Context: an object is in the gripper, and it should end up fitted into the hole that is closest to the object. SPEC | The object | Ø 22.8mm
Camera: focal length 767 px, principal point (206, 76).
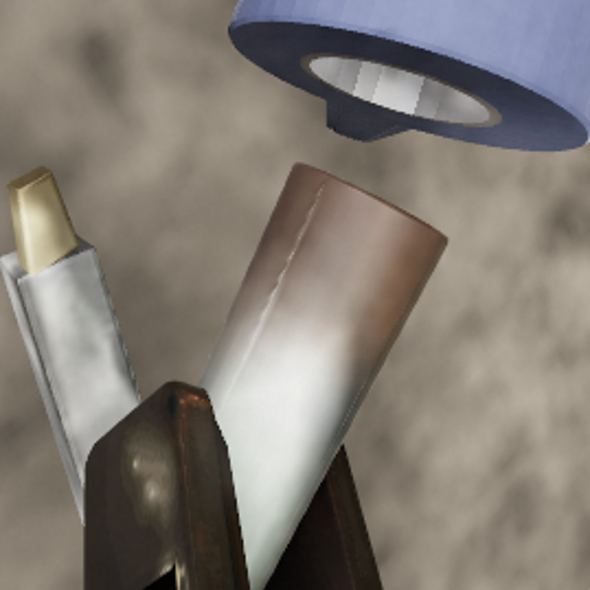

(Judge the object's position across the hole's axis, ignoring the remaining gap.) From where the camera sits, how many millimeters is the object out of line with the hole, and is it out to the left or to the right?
0.9 mm, to the right
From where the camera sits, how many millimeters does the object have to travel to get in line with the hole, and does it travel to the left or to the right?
0.9 mm, to the left
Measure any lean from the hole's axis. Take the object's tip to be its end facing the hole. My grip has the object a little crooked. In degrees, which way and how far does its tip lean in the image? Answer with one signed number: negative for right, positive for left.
-9°
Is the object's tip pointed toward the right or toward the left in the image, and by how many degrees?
Toward the right, 9°
